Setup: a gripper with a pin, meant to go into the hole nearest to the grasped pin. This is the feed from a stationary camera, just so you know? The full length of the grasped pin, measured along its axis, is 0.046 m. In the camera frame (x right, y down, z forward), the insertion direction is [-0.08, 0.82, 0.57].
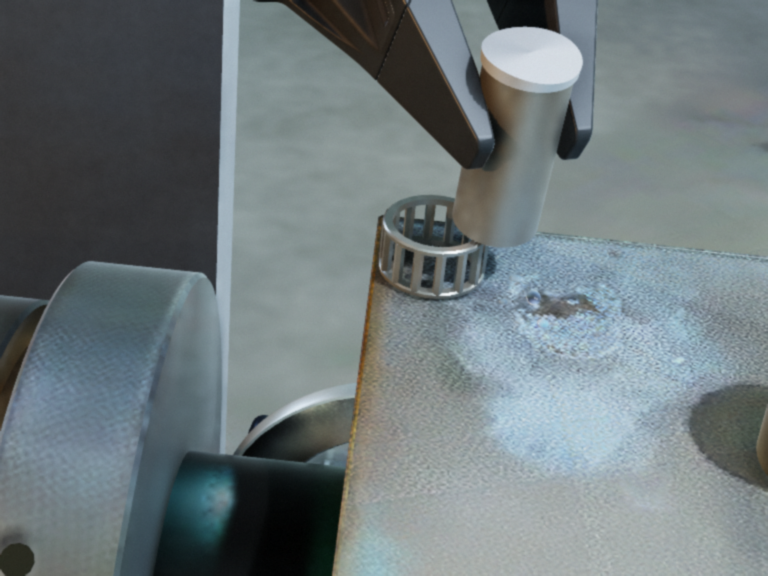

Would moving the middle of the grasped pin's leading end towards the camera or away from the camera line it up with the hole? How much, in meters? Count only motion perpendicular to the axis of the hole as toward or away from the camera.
towards, 0.0017 m
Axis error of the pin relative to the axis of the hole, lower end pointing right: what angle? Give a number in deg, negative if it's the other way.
-3
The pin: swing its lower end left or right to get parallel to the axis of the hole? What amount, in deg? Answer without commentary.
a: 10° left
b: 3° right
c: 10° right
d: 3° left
b
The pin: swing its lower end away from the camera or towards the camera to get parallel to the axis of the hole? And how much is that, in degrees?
towards, 6°
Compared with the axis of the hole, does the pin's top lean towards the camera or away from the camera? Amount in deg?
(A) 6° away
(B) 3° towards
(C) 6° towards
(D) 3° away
C
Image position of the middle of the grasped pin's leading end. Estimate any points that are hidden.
[494, 221]
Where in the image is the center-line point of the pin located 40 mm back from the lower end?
[527, 75]
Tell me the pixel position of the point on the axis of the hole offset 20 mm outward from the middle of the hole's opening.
[446, 146]
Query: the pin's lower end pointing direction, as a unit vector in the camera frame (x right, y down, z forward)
[-0.13, 0.75, 0.65]
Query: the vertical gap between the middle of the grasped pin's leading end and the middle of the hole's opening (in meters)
0.0011 m
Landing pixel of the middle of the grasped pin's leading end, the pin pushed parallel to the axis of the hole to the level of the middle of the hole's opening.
[493, 225]
